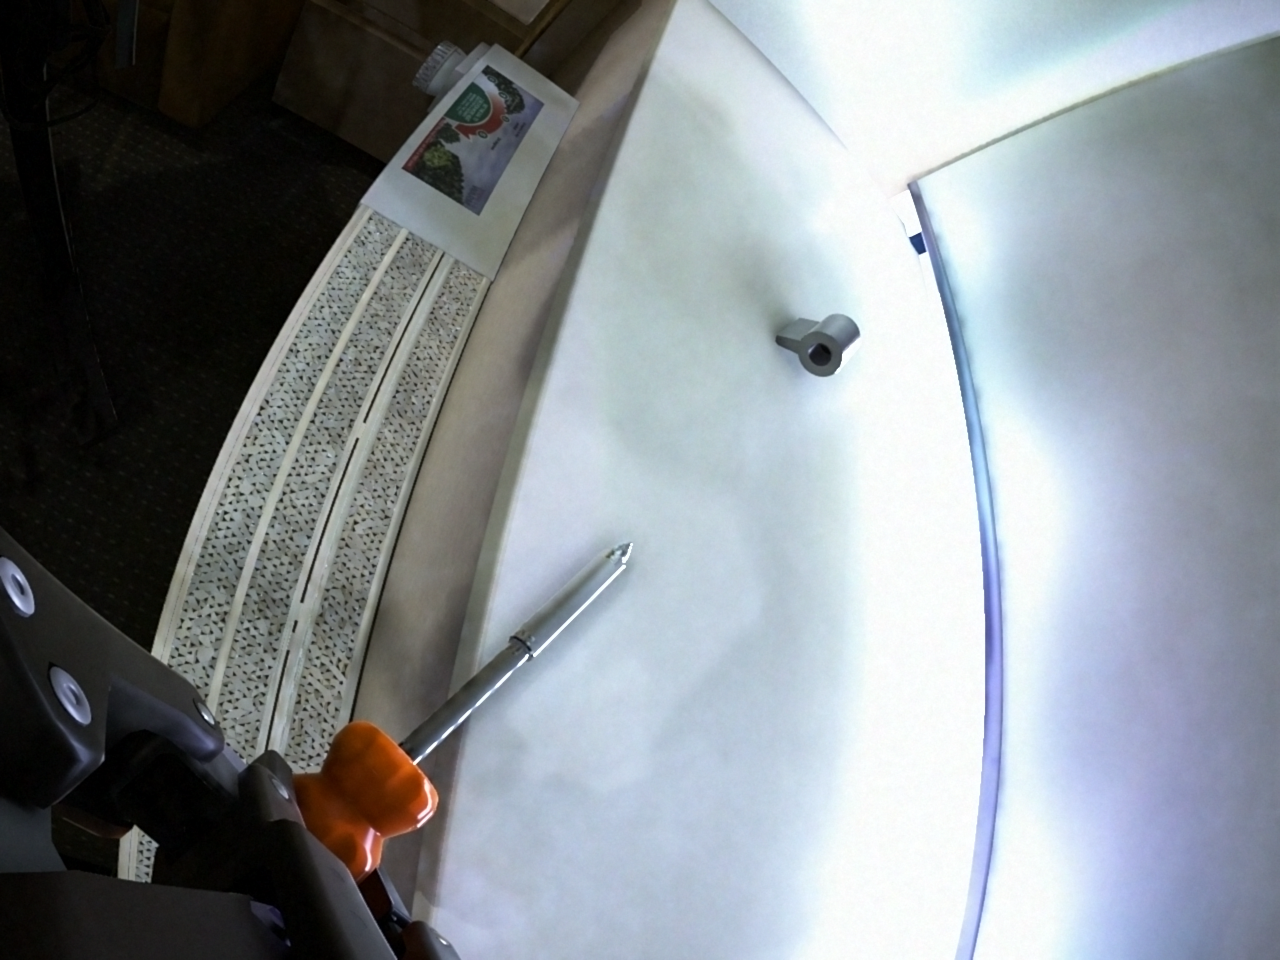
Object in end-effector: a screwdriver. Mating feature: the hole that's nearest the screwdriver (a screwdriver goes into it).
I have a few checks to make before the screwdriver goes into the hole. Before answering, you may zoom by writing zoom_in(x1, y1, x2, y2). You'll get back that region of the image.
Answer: zoom_in(550, 250, 890, 590)
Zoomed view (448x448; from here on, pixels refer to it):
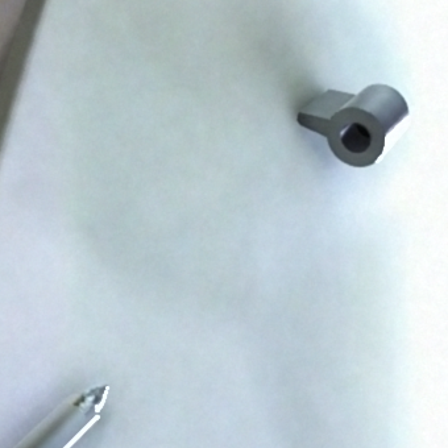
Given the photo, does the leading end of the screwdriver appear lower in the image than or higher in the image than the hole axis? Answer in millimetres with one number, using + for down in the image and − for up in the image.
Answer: 6.4
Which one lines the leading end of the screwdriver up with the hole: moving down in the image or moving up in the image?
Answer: up
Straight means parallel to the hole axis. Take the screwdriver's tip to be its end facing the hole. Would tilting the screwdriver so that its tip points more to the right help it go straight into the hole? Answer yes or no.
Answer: yes
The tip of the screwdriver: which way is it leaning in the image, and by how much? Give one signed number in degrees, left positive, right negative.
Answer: 3°
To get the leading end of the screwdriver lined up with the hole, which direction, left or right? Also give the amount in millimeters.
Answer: 3.9 mm right
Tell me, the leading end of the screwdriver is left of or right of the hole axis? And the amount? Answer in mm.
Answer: 3.9 mm left
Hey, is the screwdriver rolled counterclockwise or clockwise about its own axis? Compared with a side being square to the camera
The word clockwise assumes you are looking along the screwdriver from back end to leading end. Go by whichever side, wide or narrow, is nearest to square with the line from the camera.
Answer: counterclockwise
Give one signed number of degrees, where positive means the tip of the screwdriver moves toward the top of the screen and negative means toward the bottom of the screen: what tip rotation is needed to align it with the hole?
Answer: 5
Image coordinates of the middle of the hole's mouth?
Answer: (355, 137)
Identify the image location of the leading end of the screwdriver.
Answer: (106, 385)
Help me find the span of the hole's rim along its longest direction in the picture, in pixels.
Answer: 32
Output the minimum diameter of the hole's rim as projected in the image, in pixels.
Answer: 28
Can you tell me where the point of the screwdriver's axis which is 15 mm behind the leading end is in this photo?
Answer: (74, 417)
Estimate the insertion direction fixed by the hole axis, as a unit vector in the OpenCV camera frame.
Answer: [0.56, -0.49, 0.66]
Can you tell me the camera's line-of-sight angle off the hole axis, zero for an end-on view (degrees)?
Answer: 26
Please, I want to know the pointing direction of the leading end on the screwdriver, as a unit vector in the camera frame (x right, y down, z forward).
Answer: [0.51, -0.44, 0.74]
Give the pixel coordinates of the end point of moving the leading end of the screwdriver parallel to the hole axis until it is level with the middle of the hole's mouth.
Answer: (345, 148)
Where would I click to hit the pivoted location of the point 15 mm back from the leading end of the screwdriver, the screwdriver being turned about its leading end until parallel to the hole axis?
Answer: (71, 420)
